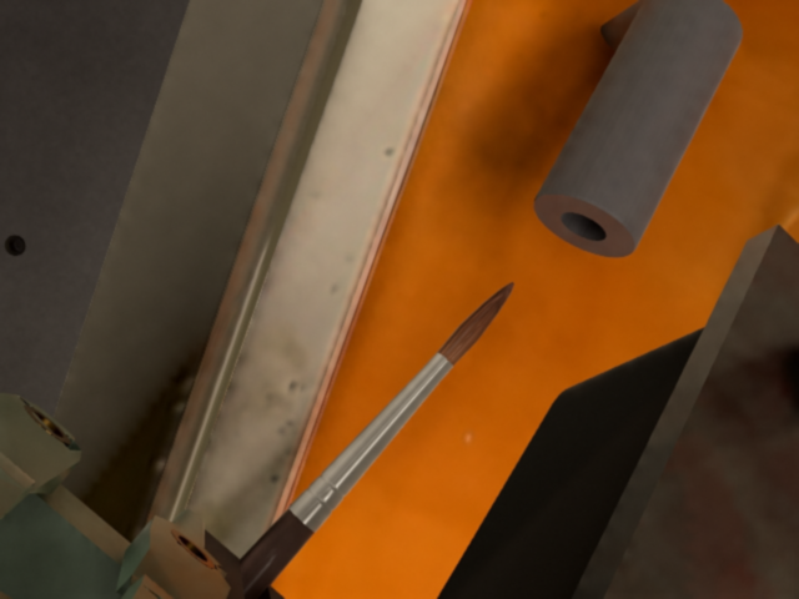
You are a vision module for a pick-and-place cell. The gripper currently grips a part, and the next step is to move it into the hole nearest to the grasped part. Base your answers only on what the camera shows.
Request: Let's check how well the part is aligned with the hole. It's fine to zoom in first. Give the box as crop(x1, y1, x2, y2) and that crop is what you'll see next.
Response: crop(360, 90, 750, 480)
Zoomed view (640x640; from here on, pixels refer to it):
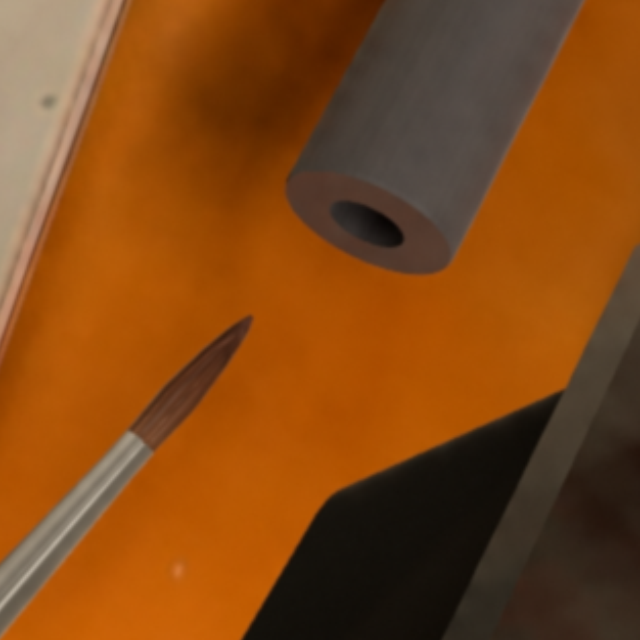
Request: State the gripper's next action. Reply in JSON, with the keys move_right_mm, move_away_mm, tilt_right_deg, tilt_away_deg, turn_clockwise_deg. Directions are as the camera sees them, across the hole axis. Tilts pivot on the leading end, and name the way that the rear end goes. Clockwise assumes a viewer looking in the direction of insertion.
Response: {"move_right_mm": 6.3, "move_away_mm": 0.6, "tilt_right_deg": 13, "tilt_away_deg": -2, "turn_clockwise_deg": 0}
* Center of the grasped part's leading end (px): (251, 316)
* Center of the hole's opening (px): (366, 224)
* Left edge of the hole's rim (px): (330, 205)
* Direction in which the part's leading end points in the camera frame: [0.67, -0.72, 0.18]
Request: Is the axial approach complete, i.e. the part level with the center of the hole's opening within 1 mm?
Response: No
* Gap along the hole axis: 16.1 mm
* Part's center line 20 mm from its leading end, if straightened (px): (166, 474)
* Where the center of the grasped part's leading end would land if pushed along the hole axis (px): (316, 196)
